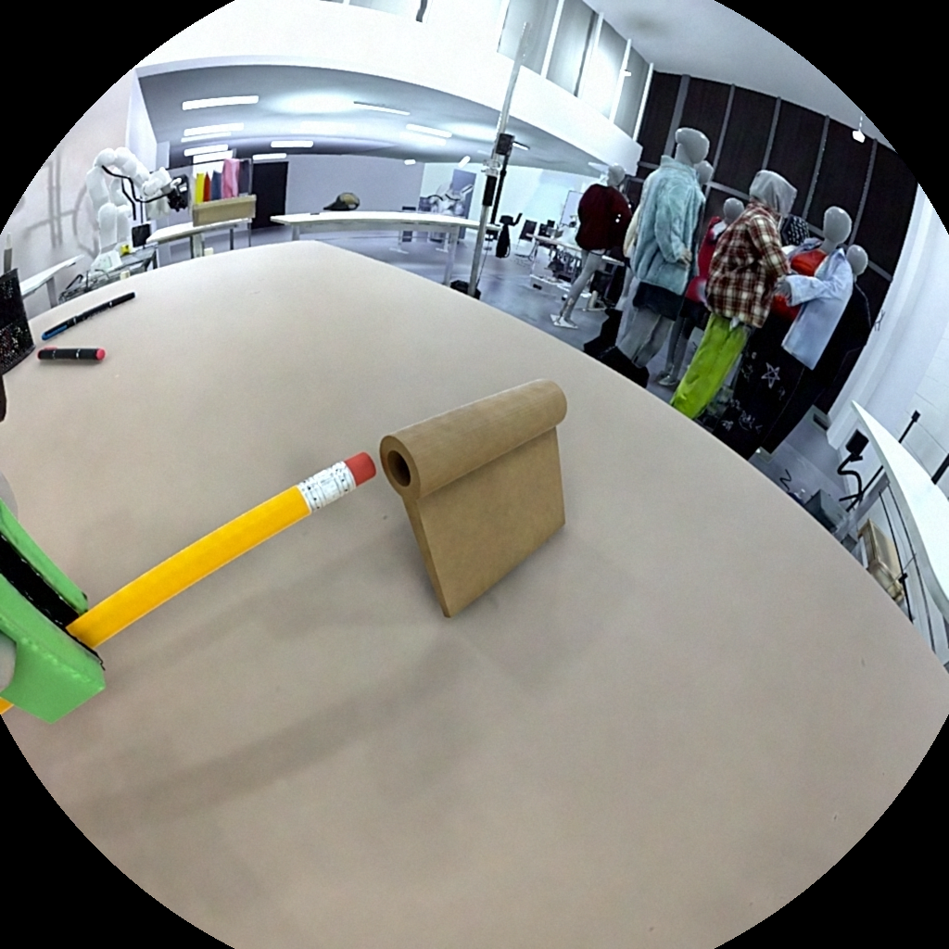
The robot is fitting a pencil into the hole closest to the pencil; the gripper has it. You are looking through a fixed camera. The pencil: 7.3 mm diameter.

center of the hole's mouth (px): [398, 468]
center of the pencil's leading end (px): [369, 463]
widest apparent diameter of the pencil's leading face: 28 px
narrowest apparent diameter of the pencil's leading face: 9 px
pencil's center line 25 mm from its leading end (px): [277, 514]
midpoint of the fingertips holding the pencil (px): [63, 656]
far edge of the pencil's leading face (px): [365, 465]
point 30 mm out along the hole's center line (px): [275, 527]
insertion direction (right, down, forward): [0.70, -0.38, 0.60]
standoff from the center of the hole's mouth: 2.5 mm
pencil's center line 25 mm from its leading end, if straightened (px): [274, 507]
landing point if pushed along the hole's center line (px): [378, 459]

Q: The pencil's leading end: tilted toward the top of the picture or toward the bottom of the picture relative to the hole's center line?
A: up

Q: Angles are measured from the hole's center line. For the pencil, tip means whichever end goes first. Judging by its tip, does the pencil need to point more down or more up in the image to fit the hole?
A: down

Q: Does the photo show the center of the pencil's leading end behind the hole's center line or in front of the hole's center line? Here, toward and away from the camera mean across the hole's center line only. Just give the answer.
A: behind

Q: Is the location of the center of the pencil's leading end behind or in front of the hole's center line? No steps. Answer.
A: behind

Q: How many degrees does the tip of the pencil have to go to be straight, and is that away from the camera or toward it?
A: 4°, away from the camera

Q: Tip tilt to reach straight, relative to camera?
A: 4° away from the camera.
